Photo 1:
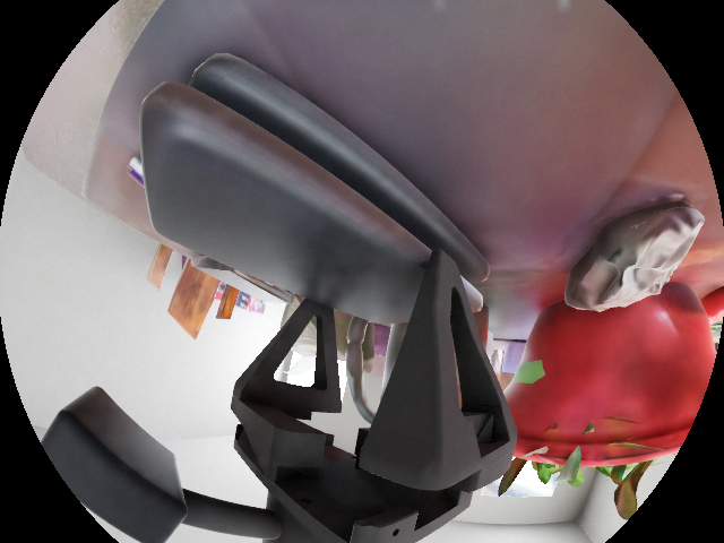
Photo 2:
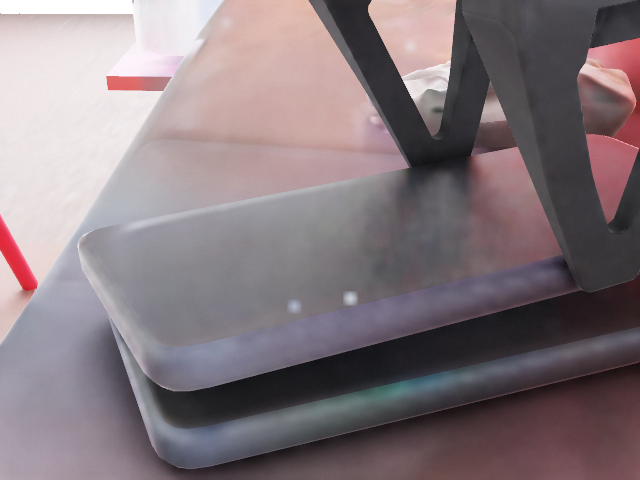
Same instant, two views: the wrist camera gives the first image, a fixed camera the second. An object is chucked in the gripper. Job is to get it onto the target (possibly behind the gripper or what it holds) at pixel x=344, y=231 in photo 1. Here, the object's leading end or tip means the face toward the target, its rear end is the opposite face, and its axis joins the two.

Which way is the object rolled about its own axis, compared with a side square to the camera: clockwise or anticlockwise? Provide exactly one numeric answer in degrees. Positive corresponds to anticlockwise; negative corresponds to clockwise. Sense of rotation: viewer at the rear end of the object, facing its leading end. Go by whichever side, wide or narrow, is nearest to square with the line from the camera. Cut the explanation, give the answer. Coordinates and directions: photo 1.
-30
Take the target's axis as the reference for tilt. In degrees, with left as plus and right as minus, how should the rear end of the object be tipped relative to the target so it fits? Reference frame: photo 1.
+2°
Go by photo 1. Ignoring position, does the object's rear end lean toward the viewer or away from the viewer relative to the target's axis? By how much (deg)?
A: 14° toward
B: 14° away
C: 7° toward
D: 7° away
C
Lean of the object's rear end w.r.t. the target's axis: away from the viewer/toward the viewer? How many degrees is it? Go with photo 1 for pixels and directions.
toward, 7°
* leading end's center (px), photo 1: (323, 252)
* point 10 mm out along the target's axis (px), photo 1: (339, 250)
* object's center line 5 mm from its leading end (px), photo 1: (320, 262)
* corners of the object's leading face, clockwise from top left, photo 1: (169, 71), (485, 295), (379, 313), (151, 210)
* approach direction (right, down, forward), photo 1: [0.19, -0.93, 0.32]
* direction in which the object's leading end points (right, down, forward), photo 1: [0.13, -0.90, 0.42]
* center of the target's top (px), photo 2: (428, 285)
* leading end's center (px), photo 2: (417, 255)
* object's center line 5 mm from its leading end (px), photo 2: (416, 237)
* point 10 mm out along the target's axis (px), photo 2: (429, 253)
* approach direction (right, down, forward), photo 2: [0.02, 0.88, 0.47]
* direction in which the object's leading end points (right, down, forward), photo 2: [0.08, 0.92, 0.38]
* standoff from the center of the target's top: 12.6 mm
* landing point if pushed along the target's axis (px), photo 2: (415, 296)
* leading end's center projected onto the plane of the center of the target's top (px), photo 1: (329, 227)
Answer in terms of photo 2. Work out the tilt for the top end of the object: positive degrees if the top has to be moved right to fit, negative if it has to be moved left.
+4°
